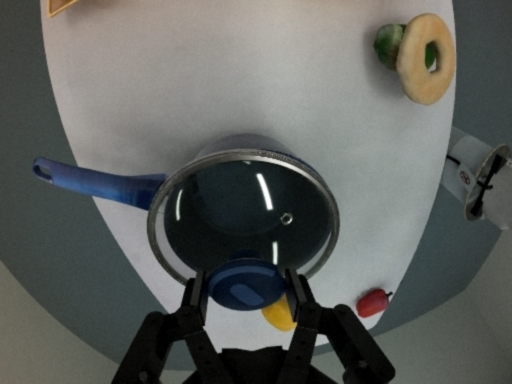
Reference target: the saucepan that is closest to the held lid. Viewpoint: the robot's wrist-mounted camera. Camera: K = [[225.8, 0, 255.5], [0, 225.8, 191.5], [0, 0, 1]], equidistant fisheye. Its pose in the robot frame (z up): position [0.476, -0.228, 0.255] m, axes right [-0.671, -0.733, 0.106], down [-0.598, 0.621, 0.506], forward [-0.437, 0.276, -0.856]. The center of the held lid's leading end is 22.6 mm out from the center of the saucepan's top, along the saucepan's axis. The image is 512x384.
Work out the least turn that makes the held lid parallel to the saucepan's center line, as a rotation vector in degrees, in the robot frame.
[1, -1, 0]
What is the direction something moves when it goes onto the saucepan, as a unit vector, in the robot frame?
[0.00, 0.00, -1.00]
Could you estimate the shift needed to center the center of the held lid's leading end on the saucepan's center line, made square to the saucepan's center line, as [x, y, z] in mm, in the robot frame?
[-12.1, -0.3, 0.0]
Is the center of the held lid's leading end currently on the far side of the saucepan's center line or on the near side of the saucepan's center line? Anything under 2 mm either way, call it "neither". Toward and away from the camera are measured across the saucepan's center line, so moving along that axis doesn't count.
Near side
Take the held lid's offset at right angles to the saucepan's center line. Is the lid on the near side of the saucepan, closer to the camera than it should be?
Yes
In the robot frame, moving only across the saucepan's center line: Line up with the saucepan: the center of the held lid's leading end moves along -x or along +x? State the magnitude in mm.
-x, 12.1 mm
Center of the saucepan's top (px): (251, 232)
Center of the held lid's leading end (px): (243, 242)
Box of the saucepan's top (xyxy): [163, 148, 334, 284]
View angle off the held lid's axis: 43°
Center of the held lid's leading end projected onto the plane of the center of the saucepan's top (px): (242, 226)
